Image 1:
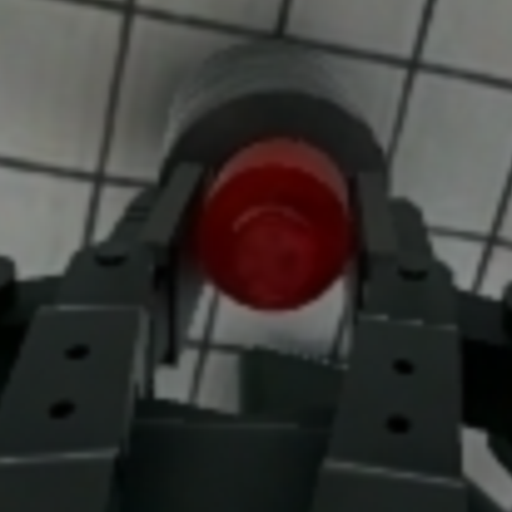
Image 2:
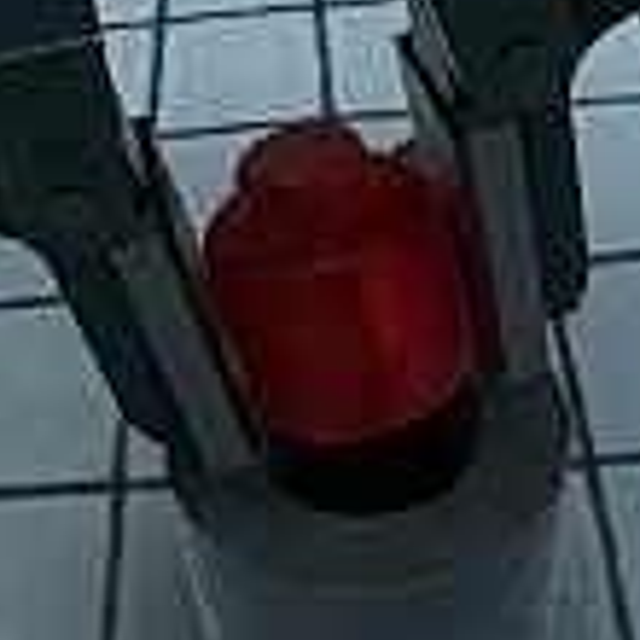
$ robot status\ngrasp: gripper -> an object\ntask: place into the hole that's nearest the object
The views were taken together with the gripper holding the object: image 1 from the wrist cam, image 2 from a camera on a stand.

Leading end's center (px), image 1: [280, 205]
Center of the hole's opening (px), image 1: [275, 200]
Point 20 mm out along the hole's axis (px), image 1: [283, 247]
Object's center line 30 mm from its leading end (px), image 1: [269, 257]
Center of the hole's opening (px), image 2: [366, 422]
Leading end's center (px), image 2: [361, 363]
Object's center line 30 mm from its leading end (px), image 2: [295, 152]
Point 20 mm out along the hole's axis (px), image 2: [357, 304]
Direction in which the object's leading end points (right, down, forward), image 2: [0.31, 0.72, 0.62]
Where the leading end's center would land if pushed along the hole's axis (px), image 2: [364, 406]
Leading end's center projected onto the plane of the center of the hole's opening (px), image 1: [277, 189]
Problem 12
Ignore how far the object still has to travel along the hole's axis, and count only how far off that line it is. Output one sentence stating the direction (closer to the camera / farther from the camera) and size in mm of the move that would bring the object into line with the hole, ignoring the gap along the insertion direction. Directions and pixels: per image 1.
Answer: Move it 2.6 mm farther from the camera.
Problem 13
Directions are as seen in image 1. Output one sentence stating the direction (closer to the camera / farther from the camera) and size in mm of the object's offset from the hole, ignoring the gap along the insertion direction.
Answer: The object is 2.6 mm closer to the camera.
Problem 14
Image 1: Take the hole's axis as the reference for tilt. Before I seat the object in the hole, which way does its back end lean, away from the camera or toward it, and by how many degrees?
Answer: Toward the camera, by 11 degrees.
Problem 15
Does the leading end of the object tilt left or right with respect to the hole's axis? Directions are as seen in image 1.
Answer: Right
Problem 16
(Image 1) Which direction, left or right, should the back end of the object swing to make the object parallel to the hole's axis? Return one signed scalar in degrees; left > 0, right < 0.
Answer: -6
